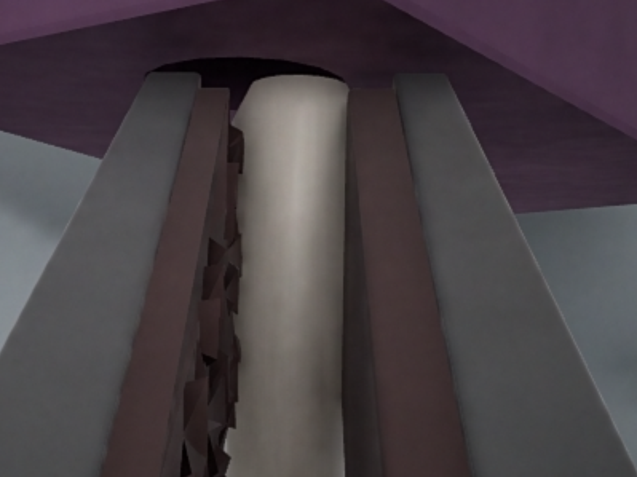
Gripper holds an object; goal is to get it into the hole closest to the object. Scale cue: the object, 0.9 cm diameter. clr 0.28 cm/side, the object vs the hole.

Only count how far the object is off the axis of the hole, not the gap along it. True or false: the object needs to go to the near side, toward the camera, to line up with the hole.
False
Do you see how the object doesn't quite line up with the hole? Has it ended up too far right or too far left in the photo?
It's ended up too far right.
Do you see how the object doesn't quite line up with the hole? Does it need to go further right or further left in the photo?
It needs to go further left.
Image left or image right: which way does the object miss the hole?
Image right
